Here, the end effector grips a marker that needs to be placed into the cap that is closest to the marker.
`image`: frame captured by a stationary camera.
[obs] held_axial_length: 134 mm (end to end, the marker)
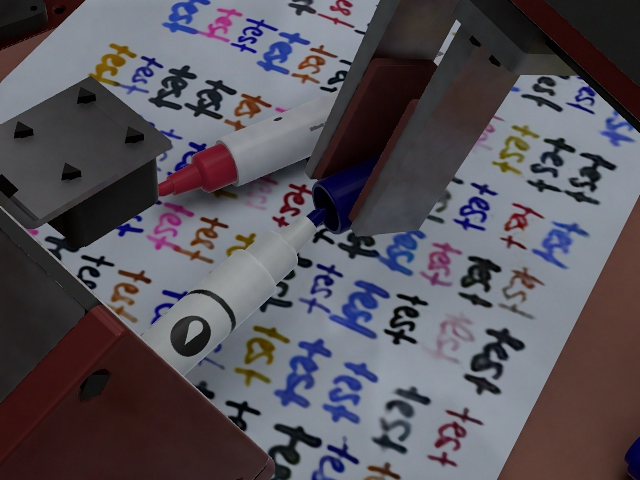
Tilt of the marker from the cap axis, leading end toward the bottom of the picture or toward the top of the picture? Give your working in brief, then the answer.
Leading end at (326, 208)
50 mm back along its center line: (195, 325)
If it were straight, that would be at (167, 279)
The difference has a component of 54.0 px toward the bottom of the picture
At about 3.72 px/mm, that's 54.0 / 3.72 = 14.5 mm
Its rear end leans asin(14.5 / 50) = 17° that way, so its leading end points toward the top of the picture
So: up

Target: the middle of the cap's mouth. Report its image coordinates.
(326, 209)

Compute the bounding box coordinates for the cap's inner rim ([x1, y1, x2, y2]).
[313, 186, 338, 231]

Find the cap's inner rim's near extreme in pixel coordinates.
(334, 205)

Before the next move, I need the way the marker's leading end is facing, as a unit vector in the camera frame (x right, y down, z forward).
[0.71, -0.64, 0.31]

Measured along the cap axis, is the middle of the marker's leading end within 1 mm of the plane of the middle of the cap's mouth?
yes

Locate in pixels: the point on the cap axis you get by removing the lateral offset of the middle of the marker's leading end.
(325, 209)

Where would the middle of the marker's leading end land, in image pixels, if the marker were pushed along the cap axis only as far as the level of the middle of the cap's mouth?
(327, 208)

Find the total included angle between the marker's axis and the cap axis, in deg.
17 degrees
